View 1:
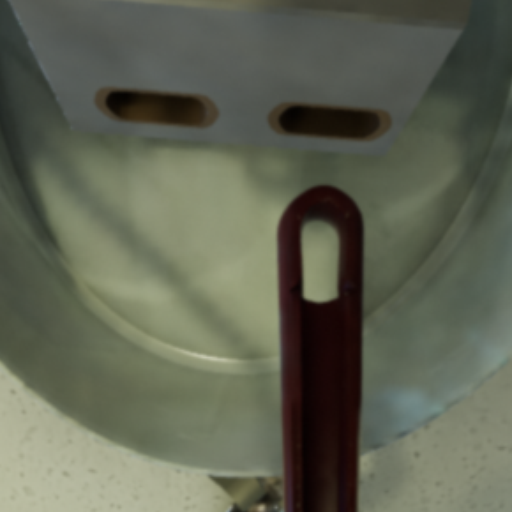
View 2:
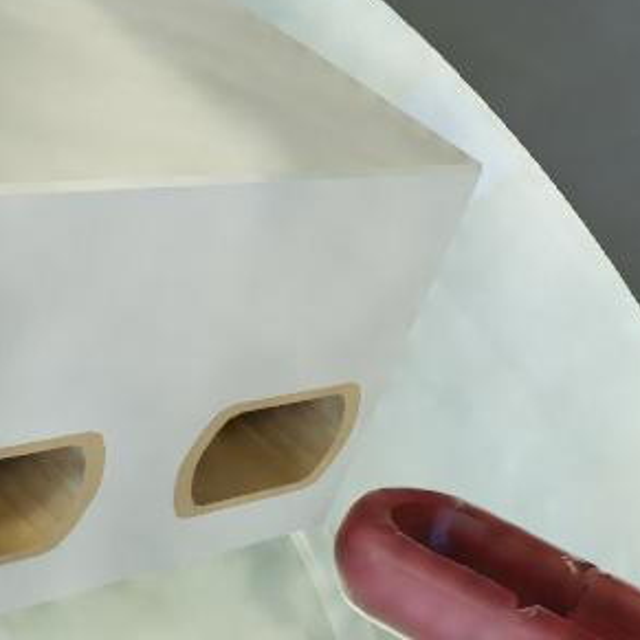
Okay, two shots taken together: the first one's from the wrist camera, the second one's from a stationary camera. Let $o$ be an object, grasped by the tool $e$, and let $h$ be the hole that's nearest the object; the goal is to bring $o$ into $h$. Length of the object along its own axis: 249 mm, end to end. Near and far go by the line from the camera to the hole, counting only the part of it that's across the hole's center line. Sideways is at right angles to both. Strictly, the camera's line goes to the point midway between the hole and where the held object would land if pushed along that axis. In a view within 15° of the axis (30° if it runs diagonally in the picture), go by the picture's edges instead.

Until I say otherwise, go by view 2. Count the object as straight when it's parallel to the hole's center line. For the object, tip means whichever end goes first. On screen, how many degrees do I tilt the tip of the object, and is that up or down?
11°, up
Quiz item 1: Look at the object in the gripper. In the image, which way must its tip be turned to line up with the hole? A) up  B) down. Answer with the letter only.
A
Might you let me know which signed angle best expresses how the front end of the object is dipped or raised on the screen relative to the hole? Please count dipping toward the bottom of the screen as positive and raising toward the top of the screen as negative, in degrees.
+11°
